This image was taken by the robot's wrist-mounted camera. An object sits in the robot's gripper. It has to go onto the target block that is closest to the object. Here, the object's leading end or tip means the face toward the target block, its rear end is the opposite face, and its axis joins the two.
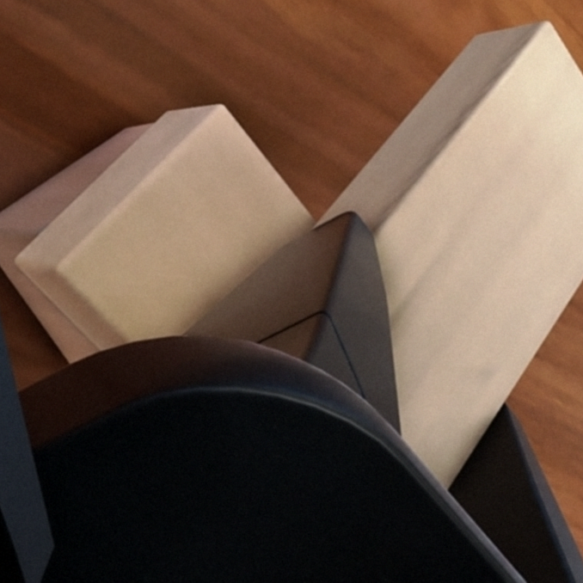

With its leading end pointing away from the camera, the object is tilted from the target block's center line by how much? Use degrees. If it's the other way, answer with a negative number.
0
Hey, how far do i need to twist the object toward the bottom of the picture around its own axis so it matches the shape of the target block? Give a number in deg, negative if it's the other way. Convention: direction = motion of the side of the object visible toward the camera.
-1
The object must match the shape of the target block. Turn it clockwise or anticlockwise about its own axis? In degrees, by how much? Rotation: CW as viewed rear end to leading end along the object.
1° clockwise
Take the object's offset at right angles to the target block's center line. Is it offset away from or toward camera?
Away
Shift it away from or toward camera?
Toward
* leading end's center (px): [348, 340]
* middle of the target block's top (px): [219, 267]
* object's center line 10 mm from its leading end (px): [398, 351]
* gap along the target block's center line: 4 mm
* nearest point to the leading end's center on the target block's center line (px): [235, 270]
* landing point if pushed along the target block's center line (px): [330, 337]
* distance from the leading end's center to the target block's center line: 19 mm
